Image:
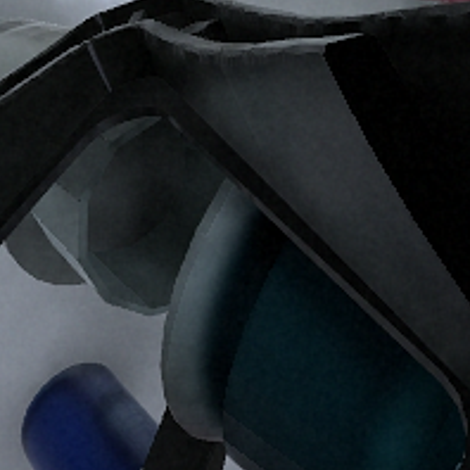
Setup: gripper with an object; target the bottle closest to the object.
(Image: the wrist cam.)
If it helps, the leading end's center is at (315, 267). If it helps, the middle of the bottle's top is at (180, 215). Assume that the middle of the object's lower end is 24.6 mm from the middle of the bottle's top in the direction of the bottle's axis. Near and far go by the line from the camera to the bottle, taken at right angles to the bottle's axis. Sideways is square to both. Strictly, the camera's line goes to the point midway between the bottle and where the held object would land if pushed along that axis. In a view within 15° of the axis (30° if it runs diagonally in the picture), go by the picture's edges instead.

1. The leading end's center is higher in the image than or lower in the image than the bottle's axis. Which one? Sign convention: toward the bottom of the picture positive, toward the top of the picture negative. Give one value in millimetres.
-3
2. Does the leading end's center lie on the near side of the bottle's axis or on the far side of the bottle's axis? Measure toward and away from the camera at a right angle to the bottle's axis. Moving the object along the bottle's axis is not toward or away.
near side
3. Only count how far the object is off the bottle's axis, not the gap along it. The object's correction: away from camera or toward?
Away from the camera.
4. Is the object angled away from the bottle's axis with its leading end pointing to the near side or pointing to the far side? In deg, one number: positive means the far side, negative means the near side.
0
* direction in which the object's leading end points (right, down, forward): [-0.62, -0.26, 0.74]
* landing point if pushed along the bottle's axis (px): (183, 193)
